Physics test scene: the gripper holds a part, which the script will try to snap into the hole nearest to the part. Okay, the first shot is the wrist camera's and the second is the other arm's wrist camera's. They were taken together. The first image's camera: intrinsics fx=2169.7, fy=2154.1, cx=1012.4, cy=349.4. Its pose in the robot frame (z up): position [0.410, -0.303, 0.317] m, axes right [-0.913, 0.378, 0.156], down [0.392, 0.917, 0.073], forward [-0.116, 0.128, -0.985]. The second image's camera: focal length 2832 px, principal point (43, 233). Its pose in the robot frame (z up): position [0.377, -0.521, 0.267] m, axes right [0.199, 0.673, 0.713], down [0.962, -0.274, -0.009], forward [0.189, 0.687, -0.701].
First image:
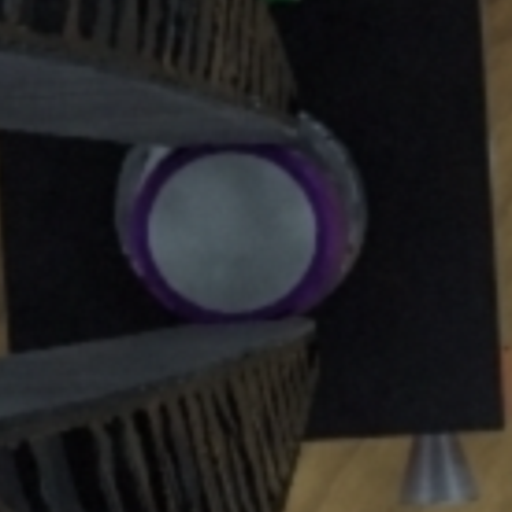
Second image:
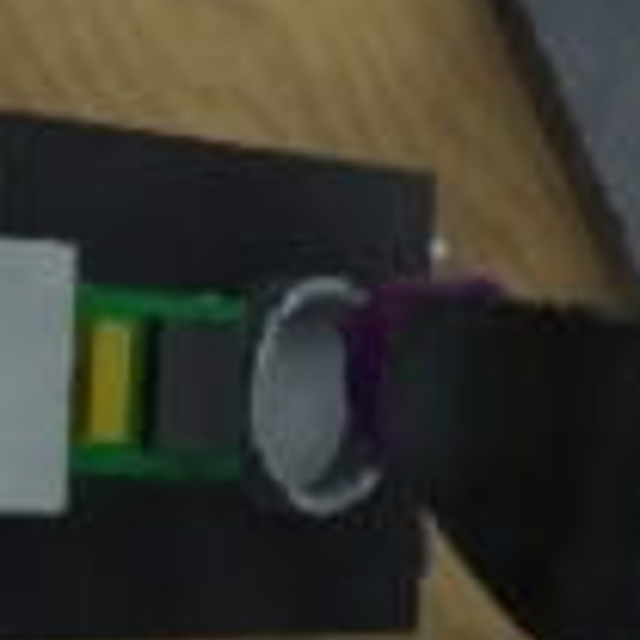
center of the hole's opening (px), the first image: (237, 210)
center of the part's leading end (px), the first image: (252, 232)
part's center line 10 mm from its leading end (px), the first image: (232, 232)
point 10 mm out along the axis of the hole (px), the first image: (216, 211)
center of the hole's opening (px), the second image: (328, 395)
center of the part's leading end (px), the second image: (399, 372)
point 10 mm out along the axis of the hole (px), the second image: (411, 398)
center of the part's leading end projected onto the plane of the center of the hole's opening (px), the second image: (343, 370)
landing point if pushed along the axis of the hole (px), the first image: (265, 231)

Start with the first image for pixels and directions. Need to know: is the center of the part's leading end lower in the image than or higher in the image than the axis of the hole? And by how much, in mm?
lower, 2.1 mm

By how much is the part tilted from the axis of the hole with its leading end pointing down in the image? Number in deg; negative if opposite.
+1
